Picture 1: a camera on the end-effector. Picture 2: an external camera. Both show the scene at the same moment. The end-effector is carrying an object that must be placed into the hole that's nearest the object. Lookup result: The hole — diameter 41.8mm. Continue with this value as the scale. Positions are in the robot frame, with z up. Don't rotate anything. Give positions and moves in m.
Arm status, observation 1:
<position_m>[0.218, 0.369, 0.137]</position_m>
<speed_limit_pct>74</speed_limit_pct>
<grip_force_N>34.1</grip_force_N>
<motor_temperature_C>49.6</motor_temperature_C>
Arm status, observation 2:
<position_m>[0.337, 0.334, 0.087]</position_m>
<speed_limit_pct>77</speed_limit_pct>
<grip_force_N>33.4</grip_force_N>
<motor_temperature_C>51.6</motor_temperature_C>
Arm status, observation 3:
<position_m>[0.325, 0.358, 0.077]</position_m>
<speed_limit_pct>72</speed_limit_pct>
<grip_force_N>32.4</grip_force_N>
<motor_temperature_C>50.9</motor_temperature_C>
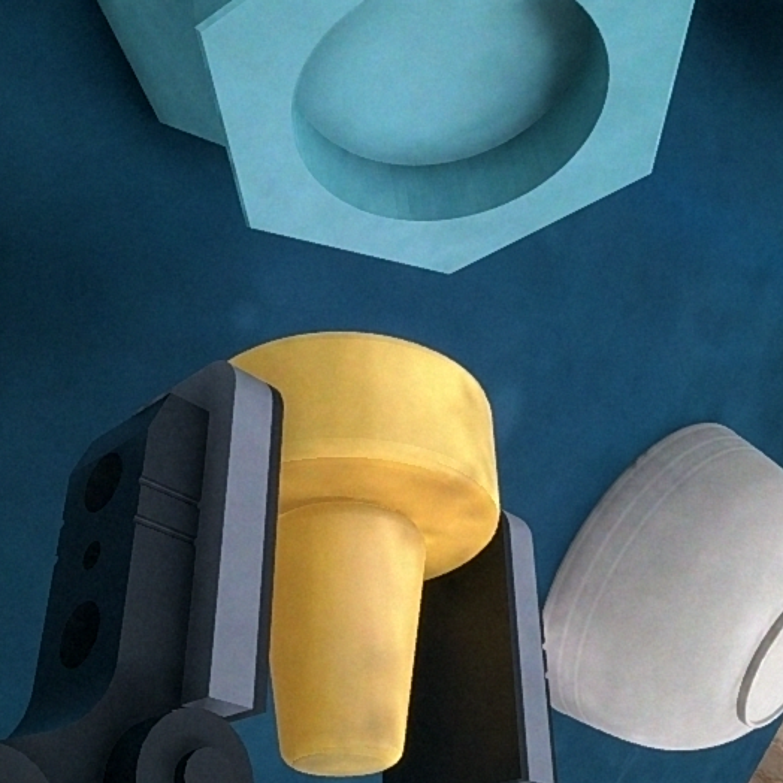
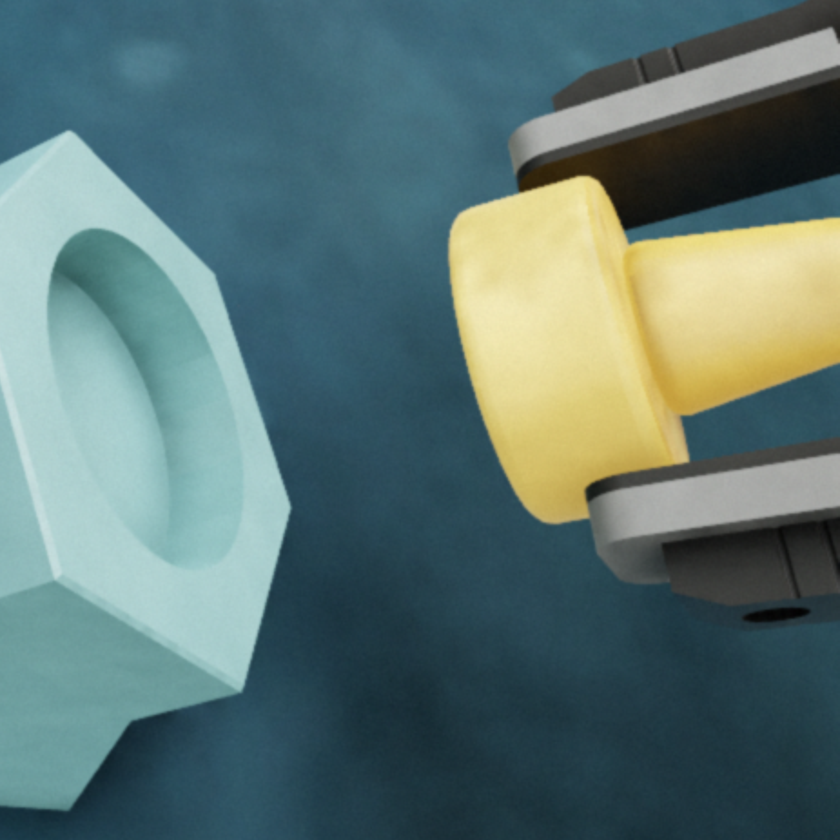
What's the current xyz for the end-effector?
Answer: [0.325, 0.358, 0.077]
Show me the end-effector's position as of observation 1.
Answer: [0.218, 0.369, 0.137]
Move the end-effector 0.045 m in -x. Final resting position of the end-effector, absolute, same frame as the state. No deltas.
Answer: [0.280, 0.358, 0.077]
